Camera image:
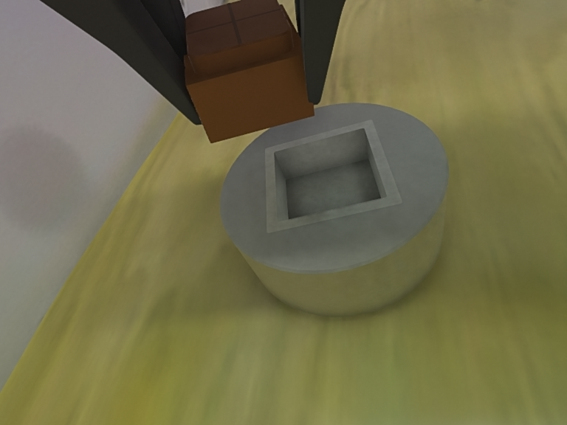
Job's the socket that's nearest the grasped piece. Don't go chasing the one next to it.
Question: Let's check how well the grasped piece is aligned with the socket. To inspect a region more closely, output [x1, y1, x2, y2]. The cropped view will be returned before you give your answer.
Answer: [170, 0, 490, 320]
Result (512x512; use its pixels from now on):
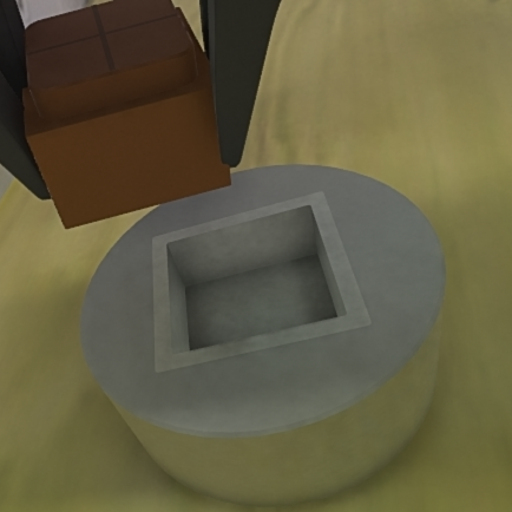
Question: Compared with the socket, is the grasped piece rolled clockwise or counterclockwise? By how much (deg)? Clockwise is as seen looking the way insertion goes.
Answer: counterclockwise, 9°
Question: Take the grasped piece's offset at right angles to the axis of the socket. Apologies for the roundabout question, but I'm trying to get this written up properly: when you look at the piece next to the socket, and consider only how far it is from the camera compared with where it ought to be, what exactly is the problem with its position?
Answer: It's too far from the camera
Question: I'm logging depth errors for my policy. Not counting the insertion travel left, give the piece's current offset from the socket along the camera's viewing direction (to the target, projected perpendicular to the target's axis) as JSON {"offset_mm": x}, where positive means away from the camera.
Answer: {"offset_mm": 20.5}
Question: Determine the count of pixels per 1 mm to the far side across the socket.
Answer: 3.4
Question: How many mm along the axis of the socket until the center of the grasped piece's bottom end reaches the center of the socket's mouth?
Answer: 21.0 mm
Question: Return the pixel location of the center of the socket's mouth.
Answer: [245, 274]
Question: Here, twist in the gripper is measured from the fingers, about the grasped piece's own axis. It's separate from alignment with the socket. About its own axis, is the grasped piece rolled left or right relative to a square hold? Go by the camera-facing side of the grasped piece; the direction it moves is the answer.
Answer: right
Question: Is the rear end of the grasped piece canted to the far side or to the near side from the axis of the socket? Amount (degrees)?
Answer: near side, 4°
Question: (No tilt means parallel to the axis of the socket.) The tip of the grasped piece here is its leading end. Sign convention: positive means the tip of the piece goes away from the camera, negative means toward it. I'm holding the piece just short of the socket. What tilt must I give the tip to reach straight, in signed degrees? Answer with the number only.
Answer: -4
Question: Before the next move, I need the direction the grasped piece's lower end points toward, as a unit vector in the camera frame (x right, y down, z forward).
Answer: [0.16, 0.60, 0.79]
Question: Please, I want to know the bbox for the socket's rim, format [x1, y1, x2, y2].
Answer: [166, 204, 347, 354]
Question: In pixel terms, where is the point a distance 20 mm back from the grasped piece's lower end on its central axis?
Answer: [109, 60]
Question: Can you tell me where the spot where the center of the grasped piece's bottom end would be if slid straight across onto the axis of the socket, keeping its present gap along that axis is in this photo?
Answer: [221, 190]
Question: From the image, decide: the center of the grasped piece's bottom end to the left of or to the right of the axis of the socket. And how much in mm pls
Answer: left, 13.2 mm
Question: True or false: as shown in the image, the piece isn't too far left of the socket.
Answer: False
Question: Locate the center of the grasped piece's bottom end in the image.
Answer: [134, 159]
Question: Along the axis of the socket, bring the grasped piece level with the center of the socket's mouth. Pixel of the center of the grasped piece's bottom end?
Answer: [167, 237]
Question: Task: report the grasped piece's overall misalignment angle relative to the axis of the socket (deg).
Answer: 8°
